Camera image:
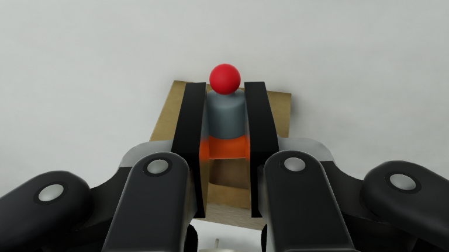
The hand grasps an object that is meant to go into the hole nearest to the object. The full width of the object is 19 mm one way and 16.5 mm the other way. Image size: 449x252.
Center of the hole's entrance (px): [237, 159]
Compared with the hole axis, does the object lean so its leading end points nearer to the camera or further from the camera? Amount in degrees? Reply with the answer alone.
19° nearer
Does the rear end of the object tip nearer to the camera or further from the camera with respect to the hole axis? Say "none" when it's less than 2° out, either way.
Further
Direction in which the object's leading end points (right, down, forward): [0.04, 0.83, 0.55]
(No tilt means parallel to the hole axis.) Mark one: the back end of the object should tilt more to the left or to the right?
right
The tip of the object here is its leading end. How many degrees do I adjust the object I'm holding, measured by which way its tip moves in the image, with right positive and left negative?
-2°
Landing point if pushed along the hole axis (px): [228, 166]
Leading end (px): [227, 145]
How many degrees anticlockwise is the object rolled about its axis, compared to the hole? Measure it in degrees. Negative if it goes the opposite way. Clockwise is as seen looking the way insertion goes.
+12
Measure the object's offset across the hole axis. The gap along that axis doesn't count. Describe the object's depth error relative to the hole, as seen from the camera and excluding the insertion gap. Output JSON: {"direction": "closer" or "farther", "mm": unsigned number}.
{"direction": "closer", "mm": 3.1}
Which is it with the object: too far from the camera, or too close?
Too close to the camera, 3.1 mm.
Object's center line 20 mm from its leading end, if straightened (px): [226, 109]
